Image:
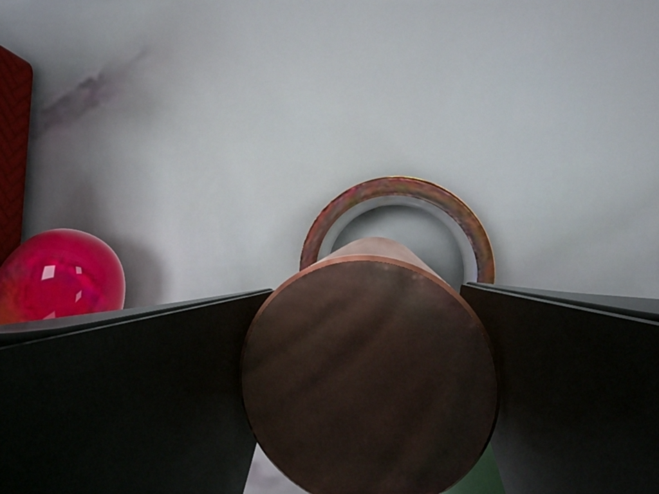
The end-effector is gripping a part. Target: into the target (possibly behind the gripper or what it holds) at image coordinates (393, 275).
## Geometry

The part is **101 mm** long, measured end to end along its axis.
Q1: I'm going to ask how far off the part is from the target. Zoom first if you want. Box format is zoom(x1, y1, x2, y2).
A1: zoom(160, 100, 540, 480)
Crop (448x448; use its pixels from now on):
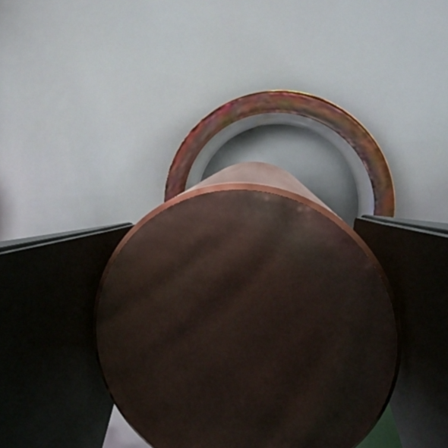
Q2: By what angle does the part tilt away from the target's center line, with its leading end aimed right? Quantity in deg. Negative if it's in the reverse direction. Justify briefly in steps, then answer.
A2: Leading end at x=253, y=222
50 mm back along its center line: x=247, y=253
If it were straight, that would be at x=245, y=240
The difference has a component of 2.8 px right
At about 4.07 px/mm, that's 2.8 / 4.07 = 0.7 mm
Its back end leans asin(0.7 / 50) = 1° that way, so its leading end points left
So: -1
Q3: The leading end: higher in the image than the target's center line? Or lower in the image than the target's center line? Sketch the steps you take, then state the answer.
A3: Leading end at x=253, y=222, target at x=275, y=206
Gap along the axis ≈ 27.6 mm
Pushed straight in, it lands at x=255, y=216
Its miss has a component of 10.1 px down in the image
Scale that way ≈ 2.43 px/mm
Offset = 10.1 / 2.43 = 4.2 mm
So: Lower
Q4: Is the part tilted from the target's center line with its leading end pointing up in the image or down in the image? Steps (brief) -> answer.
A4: Leading end at x=253, y=222
50 mm back along its center line: x=247, y=253
If it were straight, that would be at x=245, y=240
The difference has a component of 13.6 px down in the image
At about 4.06 px/mm, that's 13.6 / 4.06 = 3.3 mm
Its back end leans asin(3.3 / 50) = 4° that way, so its leading end points up in the image
So: Up
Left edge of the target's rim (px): x=181, y=205
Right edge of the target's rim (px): x=375, y=207
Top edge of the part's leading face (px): x=253, y=161
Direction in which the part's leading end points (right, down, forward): [0.14, -0.05, 0.99]
